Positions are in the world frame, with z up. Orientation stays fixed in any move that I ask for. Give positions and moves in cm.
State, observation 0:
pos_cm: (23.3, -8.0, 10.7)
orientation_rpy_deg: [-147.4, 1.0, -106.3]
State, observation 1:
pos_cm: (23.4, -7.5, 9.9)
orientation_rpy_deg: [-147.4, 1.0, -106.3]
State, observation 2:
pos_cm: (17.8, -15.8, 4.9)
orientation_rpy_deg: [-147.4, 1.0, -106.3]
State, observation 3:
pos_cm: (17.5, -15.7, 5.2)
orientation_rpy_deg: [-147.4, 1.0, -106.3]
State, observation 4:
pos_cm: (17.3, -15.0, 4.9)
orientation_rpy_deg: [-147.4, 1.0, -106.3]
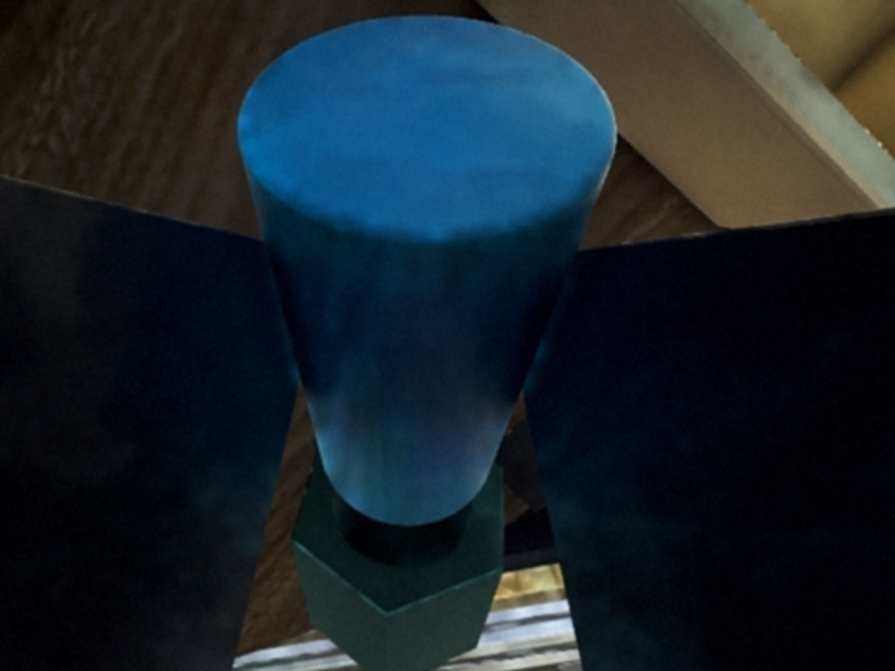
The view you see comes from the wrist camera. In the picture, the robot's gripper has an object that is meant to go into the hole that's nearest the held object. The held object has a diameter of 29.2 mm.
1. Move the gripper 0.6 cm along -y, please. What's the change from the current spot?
(0.0, -0.6, 0.0)
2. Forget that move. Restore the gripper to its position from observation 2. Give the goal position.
(17.8, -15.8, 4.9)
